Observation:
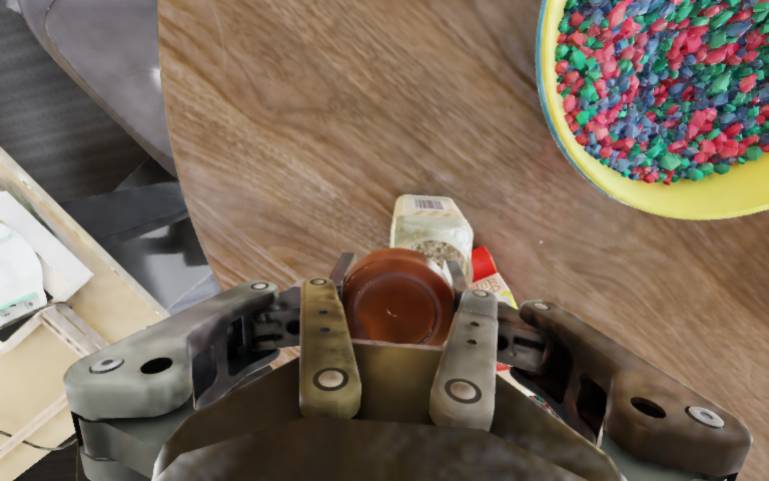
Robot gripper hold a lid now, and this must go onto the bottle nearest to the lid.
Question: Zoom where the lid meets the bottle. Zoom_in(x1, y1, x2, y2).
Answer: zoom_in(290, 130, 580, 420)
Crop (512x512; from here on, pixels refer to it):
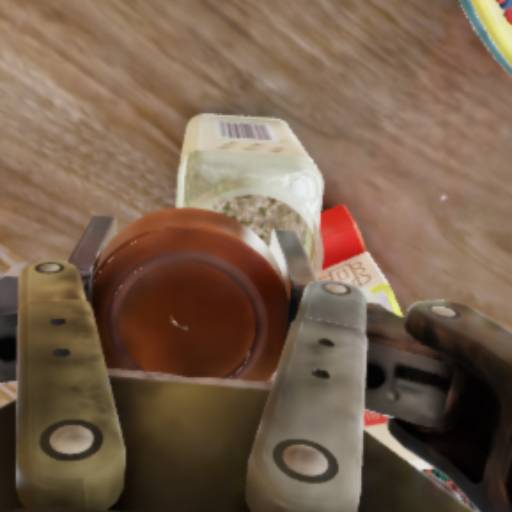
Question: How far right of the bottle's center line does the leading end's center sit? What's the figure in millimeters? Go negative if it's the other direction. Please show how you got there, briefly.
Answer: Leading end at [187, 299], bottle at [250, 256]
Gap along the axis ≈ 24.3 mm
Pushed straight on, it lands at [190, 259]
Its miss has a component of 59.7 px left
Scale that way ≈ 3.74 px/mm
Offset = 59.7 / 3.74 = 16.0 mm
So: -16.0
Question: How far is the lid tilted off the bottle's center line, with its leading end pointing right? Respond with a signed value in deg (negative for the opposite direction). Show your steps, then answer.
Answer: Leading end at [187, 299]
10 mm back along its center line: [187, 320]
If it were straight, that would be at [186, 320]
The difference has a component of 0.6 px right
At about 4.62 px/mm, that's 0.6 / 4.62 = 0.1 mm
Its back end leans asin(0.1 / 10) = 1° that way, so its leading end points left
So: -1
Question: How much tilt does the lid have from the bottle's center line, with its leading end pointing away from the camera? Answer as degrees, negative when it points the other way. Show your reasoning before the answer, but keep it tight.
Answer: Leading end at [187, 299]
10 mm back along its center line: [187, 320]
If it were straight, that would be at [186, 320]
The difference has a component of 0.5 px away from the camera
At about 4.18 px/mm, that's 0.5 / 4.18 = 0.1 mm
Its back end leans asin(0.1 / 10) = 1° that way, so its leading end points towards the camera
So: -1
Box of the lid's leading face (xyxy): [91, 207, 285, 383]
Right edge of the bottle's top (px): [324, 253]
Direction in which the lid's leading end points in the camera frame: [0.05, -0.29, 0.95]
